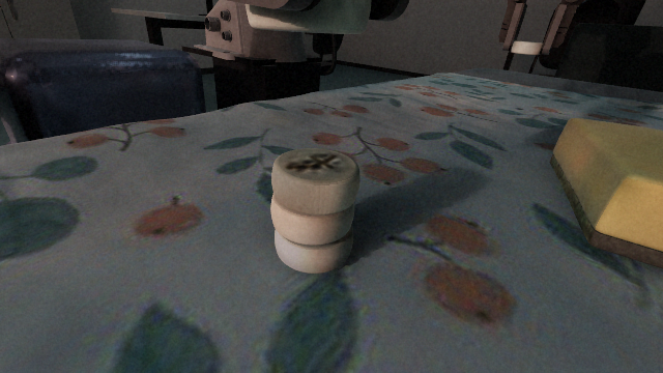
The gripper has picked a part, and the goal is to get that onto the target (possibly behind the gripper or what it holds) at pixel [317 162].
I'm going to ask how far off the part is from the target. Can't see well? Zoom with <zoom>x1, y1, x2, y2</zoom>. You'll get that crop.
<zoom>160, 0, 490, 330</zoom>
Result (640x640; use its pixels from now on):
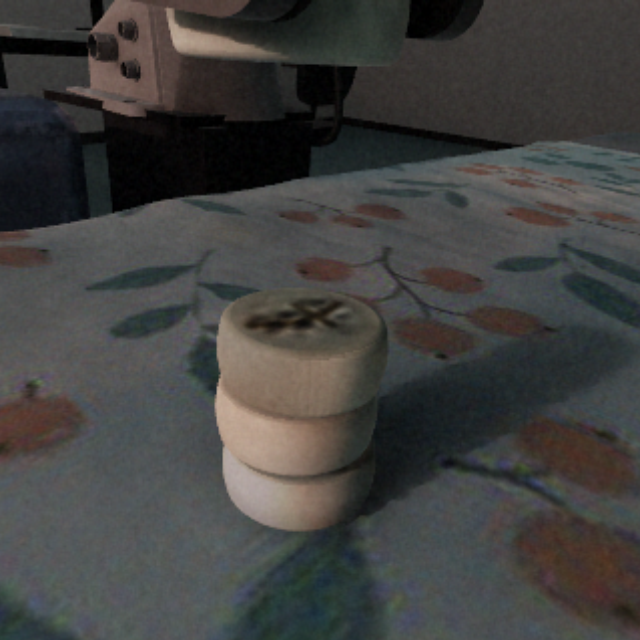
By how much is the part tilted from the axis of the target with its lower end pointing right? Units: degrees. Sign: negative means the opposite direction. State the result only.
2
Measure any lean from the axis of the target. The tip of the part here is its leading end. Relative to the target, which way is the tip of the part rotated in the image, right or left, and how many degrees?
Right, 2 degrees
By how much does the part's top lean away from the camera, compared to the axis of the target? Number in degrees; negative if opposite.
0
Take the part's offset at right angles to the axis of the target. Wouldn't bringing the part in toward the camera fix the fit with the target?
No
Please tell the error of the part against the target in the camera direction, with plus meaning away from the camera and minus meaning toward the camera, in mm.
-5.7 mm
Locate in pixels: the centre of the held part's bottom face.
(288, 60)
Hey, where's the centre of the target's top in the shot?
(305, 315)
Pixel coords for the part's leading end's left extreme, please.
(175, 54)
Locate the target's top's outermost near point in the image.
(304, 355)
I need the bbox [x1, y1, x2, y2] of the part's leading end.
[173, 54, 399, 67]
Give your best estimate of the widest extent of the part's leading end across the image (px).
226 px
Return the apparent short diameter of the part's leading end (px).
6 px
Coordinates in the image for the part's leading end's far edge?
(291, 58)
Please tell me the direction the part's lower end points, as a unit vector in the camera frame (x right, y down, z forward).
[-0.04, 0.88, 0.47]
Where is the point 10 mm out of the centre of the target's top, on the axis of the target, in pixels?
(309, 247)
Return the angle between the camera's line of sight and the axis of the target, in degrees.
66°
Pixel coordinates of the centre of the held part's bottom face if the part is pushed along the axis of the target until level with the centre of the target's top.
(278, 331)
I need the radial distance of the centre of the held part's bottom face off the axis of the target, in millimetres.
6.7 mm
